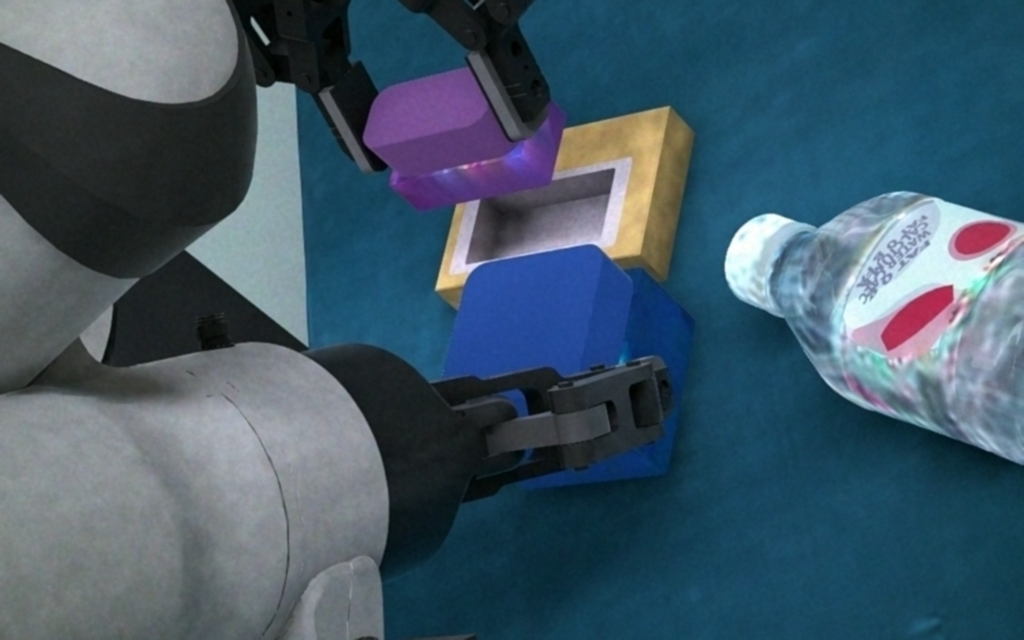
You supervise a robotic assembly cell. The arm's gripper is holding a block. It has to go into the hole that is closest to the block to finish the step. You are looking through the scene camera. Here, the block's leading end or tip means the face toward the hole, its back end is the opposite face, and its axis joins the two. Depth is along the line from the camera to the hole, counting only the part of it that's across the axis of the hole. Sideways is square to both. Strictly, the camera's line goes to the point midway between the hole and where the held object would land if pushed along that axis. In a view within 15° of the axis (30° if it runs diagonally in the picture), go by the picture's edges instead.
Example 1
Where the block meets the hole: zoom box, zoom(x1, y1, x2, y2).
zoom(350, 70, 680, 400)
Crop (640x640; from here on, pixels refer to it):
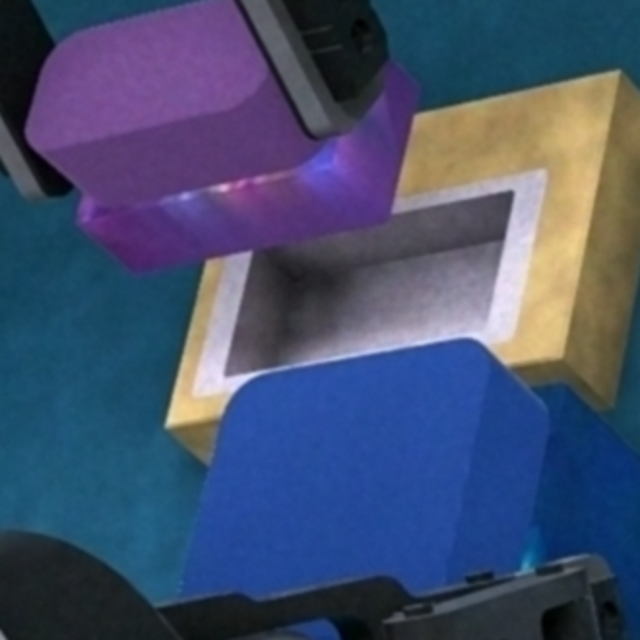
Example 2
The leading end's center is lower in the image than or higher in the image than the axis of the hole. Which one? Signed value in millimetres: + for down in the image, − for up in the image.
-2.1
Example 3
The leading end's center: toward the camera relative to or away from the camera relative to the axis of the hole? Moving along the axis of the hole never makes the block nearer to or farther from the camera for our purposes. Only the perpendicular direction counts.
away
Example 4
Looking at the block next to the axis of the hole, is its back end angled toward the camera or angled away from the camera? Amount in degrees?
1 deg away
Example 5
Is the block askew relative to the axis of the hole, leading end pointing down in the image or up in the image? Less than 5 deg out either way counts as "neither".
neither
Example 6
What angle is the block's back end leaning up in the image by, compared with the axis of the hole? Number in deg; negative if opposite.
-1
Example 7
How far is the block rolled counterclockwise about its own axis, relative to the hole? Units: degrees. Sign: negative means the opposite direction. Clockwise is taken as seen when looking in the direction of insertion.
-1
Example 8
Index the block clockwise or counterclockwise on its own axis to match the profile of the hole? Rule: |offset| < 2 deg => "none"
none
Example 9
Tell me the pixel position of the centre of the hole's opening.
[367, 284]
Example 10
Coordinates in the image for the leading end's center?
[274, 181]
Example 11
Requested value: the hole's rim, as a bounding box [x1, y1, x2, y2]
[222, 188, 516, 378]
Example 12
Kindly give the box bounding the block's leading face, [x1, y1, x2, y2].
[131, 84, 421, 275]
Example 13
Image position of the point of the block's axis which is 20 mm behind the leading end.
[213, 124]
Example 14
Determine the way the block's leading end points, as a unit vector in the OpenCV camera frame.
[0.57, 0.49, 0.66]
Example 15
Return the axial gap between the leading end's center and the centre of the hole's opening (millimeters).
33.2
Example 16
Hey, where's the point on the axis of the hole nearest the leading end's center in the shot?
[271, 193]
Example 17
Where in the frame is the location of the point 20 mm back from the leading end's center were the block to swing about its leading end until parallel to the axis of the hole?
[214, 123]
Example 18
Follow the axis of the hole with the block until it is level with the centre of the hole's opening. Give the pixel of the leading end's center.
[370, 272]
